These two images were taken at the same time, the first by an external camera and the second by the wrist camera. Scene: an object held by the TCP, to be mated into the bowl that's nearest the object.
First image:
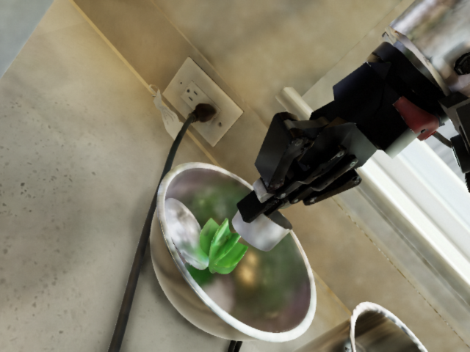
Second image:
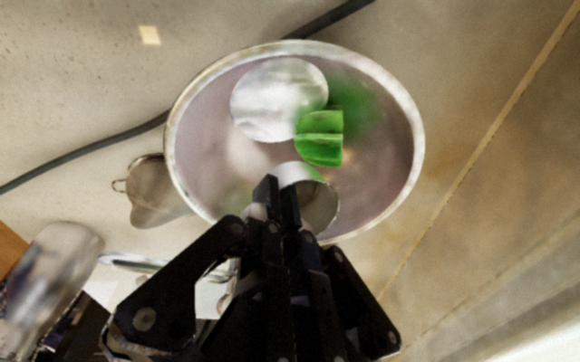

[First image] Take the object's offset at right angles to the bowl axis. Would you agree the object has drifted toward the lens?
Yes

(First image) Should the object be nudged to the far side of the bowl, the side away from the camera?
Yes

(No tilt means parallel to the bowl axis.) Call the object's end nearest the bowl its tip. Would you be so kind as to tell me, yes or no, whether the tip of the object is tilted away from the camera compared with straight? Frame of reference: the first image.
No

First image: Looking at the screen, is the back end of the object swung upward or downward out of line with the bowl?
upward
